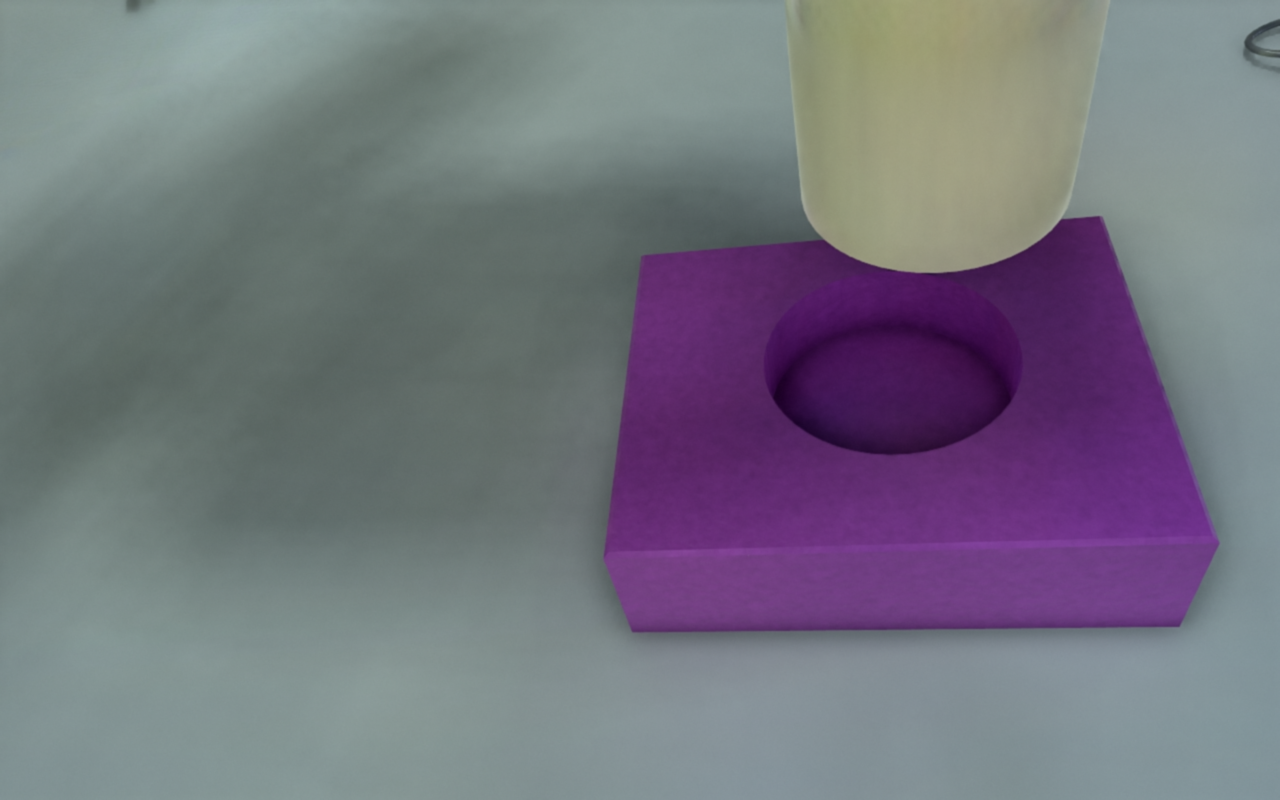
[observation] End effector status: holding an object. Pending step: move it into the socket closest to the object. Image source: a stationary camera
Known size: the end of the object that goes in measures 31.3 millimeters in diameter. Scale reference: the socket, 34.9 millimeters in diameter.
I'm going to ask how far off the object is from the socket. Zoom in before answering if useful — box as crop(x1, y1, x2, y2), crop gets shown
crop(620, 0, 1280, 660)
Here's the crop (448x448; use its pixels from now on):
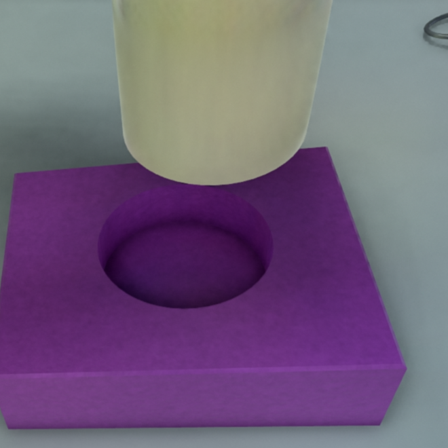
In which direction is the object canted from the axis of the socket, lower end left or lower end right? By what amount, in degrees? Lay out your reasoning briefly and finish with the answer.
Lower end at (211, 136)
10 mm back along its center line: (213, 89)
If it were straight, that would be at (213, 89)
The difference has a component of 0.1 px right
At about 6.22 px/mm, that's 0.1 / 6.22 = 0.0 mm
Its back end leans asin(0.0 / 10) = 0° that way
Answer: 0°
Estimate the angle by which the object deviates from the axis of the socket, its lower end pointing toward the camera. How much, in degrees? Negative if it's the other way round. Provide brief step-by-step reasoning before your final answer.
If it were straight, the object would be seen about 52° from end-on
It's seen about 52° from end-on
Its back end leans 52 - 52 = 0°
Answer: 0
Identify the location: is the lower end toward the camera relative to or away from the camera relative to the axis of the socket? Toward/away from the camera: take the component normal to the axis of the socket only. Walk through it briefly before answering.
Lower end at (211, 136), socket at (182, 241)
Gap along the axis ≈ 24.4 mm
Pushed straight in, it lands at (206, 231)
Its miss has a component of 10.2 px away from the camera
Scale that way ≈ 3.51 px/mm
Offset = 10.2 / 3.51 = 2.9 mm
Answer: Away
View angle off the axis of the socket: 43°
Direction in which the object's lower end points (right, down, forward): [0.18, 0.65, 0.74]
